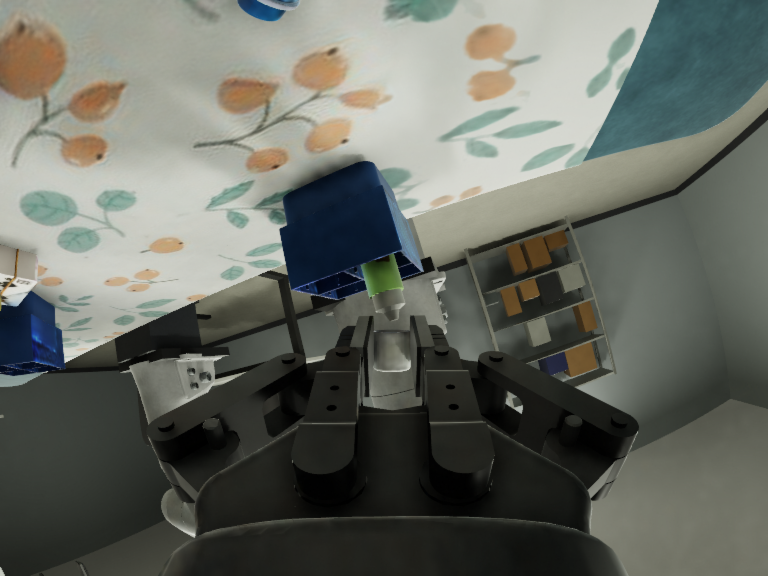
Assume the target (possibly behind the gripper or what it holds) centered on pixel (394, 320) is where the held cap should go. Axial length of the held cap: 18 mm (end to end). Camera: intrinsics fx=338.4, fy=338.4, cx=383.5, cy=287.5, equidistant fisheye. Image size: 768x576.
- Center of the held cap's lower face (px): (391, 330)
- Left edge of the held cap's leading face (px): (372, 331)
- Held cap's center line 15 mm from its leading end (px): (391, 362)
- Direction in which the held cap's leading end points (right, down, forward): [-0.01, -1.00, 0.05]
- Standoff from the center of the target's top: 5.1 mm
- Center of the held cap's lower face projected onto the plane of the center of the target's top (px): (388, 320)
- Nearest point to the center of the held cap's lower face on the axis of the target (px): (396, 330)
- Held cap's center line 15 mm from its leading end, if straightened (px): (400, 361)

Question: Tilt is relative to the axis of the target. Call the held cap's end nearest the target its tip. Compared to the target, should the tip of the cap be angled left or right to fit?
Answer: Left.

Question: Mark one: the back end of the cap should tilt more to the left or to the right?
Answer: right

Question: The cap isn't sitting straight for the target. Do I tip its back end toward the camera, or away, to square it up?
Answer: Toward

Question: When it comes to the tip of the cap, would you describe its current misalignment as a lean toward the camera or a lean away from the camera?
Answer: Toward

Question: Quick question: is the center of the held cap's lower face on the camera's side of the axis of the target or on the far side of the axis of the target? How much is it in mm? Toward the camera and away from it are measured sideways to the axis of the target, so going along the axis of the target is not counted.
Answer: Unclear from this view: somewhere between 9.0 mm to the camera's side and 14.0 mm to the far side. I'd look again from closer, or from another side.
